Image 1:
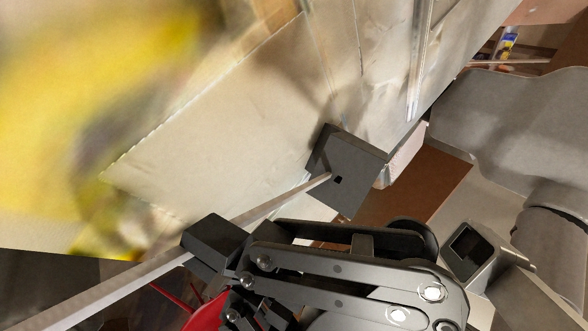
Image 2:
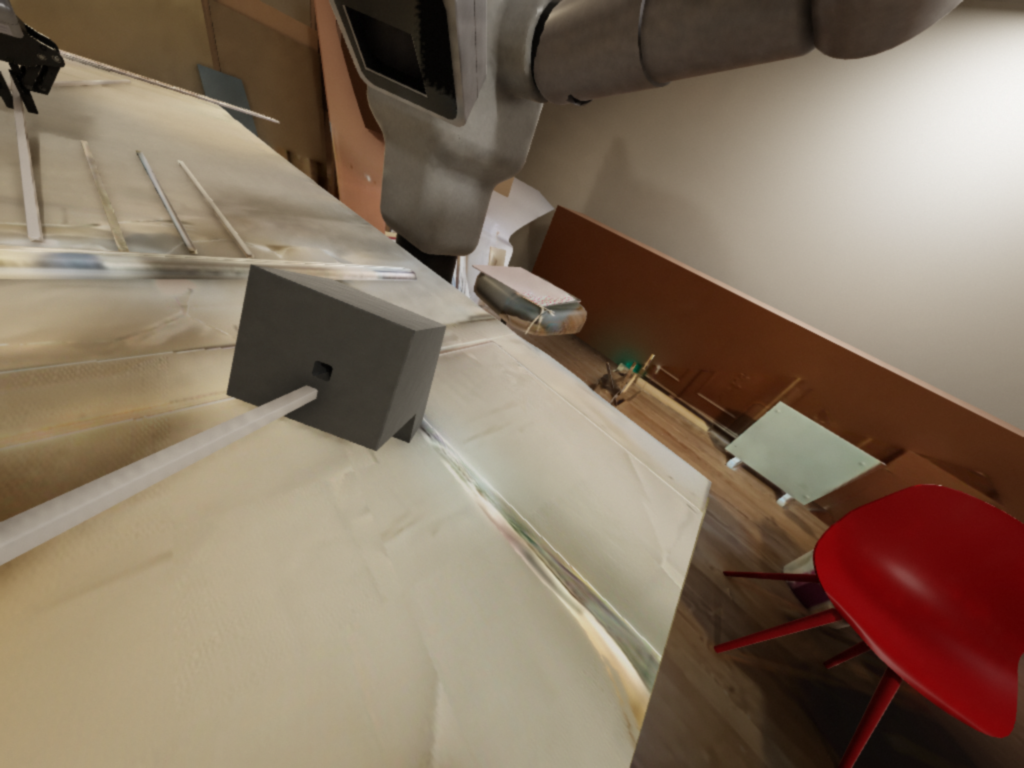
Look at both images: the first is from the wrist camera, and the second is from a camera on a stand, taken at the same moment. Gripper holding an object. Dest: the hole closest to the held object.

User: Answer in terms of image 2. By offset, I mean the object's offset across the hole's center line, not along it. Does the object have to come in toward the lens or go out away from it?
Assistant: in
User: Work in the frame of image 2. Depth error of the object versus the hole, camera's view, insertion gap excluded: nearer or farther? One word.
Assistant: farther
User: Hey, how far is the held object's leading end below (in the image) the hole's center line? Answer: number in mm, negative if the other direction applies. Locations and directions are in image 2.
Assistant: 6.6
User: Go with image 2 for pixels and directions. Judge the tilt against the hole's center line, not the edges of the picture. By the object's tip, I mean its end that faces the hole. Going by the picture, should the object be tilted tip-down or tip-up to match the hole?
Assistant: tip-down
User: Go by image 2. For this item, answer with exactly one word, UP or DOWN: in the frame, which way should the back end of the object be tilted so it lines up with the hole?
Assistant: UP
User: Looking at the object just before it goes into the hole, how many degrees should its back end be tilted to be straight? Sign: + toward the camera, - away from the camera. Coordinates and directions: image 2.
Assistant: +2.7°
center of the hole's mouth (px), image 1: (337, 179)
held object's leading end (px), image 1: (329, 174)
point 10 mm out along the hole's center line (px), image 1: (335, 181)
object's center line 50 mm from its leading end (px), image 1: (306, 186)
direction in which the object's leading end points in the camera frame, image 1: [0.49, -0.15, 0.86]
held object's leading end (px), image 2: (310, 392)
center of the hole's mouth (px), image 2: (322, 371)
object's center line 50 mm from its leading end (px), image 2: (175, 458)
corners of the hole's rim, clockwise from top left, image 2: (315, 359), (333, 366), (329, 382), (311, 375)
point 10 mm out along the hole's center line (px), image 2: (305, 375)
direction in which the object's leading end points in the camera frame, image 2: [0.05, -0.31, 0.95]
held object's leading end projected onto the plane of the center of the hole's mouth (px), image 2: (315, 390)
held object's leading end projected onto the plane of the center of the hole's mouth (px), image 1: (329, 174)
